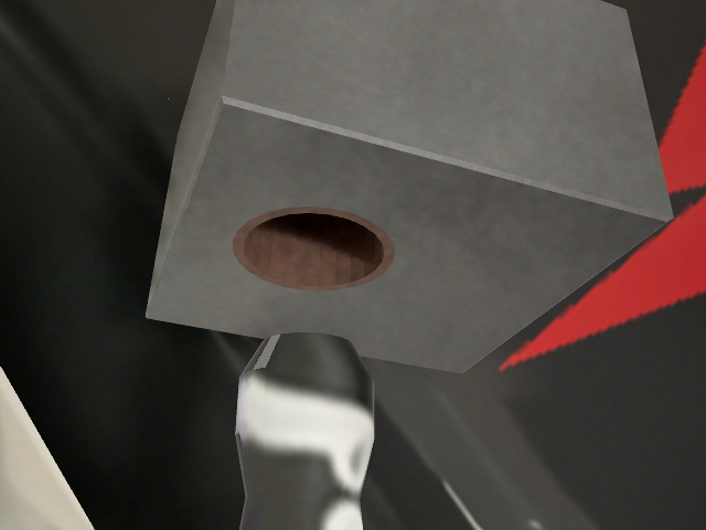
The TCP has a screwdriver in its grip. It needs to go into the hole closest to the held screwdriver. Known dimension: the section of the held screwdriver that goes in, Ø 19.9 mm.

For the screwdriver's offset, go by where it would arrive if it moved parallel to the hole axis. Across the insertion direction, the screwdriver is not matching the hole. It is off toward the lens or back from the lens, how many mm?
Back from the lens, 2.2 mm.

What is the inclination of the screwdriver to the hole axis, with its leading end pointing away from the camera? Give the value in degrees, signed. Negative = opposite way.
-8

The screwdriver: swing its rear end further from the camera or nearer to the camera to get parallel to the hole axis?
Nearer

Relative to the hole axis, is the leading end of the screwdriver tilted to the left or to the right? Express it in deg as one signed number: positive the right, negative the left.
-1

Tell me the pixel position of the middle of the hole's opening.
(313, 252)

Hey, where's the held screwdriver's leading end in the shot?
(308, 345)

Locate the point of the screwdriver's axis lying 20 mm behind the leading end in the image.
(303, 482)

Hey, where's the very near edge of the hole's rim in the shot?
(316, 213)

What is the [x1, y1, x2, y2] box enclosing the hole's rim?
[243, 212, 384, 286]

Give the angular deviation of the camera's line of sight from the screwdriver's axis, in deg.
74 degrees

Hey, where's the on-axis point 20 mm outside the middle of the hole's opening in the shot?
(307, 370)

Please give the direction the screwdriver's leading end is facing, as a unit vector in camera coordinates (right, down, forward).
[0.01, -0.93, 0.37]

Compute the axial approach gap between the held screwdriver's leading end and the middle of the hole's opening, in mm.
15.1 mm

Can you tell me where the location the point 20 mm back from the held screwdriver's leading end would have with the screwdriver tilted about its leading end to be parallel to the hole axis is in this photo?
(300, 478)

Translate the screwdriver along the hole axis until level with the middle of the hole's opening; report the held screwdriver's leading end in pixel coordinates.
(312, 259)

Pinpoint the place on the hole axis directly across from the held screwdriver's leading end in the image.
(309, 339)
